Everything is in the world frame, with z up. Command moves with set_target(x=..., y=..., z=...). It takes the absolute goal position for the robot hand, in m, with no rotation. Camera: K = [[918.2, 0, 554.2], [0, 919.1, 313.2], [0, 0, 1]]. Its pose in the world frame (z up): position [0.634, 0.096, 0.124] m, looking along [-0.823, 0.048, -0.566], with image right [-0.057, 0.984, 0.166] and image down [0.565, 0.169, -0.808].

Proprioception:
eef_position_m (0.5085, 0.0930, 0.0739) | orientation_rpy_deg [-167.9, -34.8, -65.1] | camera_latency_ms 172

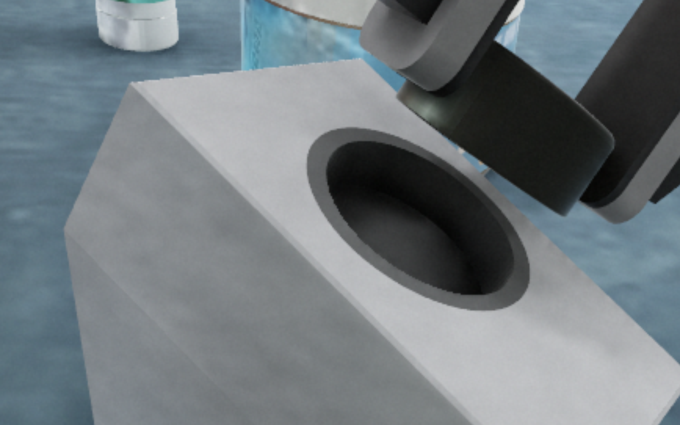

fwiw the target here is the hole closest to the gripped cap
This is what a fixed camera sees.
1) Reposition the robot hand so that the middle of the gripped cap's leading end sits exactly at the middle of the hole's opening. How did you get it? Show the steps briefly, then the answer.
Now at (0.5085, 0.0930, 0.0739)
Move by (0.0058, -0.0062, -0.0068)
x: 0.5085 + 0.0058 = 0.5143
y: 0.0930 - 0.0062 = 0.0868
z: 0.0739 - 0.0068 = 0.0671
So: set_target(x=0.5143, y=0.0868, z=0.0671)

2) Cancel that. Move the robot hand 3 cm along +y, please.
set_target(x=0.5085, y=0.1230, z=0.0739)
